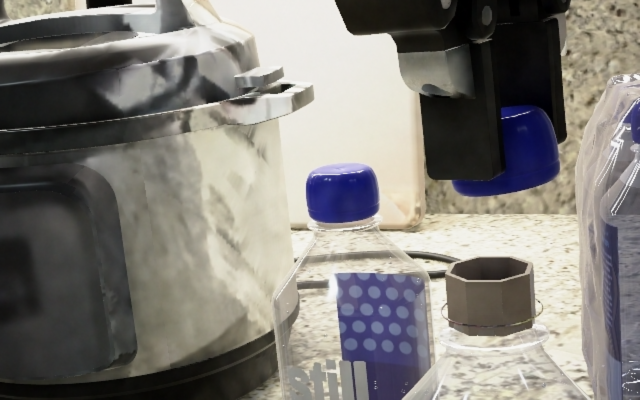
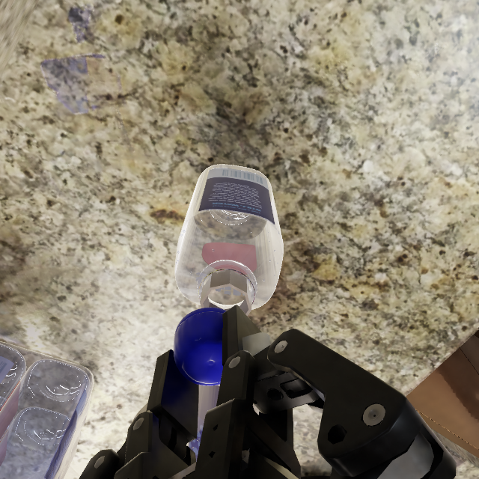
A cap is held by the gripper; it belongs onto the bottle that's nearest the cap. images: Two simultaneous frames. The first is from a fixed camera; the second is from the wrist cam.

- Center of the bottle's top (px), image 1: (489, 268)
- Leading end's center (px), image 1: (507, 183)
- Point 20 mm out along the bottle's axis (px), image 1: (485, 203)
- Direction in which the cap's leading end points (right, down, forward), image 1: [0.21, 0.96, 0.18]
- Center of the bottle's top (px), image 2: (225, 306)
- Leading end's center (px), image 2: (208, 333)
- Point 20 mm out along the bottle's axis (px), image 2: (224, 328)
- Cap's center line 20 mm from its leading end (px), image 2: (210, 363)
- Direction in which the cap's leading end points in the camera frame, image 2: [-0.10, -0.45, 0.89]
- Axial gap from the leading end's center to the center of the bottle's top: 25.1 mm
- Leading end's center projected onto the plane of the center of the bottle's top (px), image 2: (212, 305)
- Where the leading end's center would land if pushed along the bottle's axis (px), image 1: (511, 264)
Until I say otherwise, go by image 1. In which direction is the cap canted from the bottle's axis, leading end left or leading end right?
Right
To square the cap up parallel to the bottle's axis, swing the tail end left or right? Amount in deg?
Right, 7 degrees
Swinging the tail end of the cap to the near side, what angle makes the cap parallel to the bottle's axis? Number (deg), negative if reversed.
2
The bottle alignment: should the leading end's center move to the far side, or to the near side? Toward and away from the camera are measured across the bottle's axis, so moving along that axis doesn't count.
Near side
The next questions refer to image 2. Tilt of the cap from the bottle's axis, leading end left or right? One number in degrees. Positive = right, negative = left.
-6
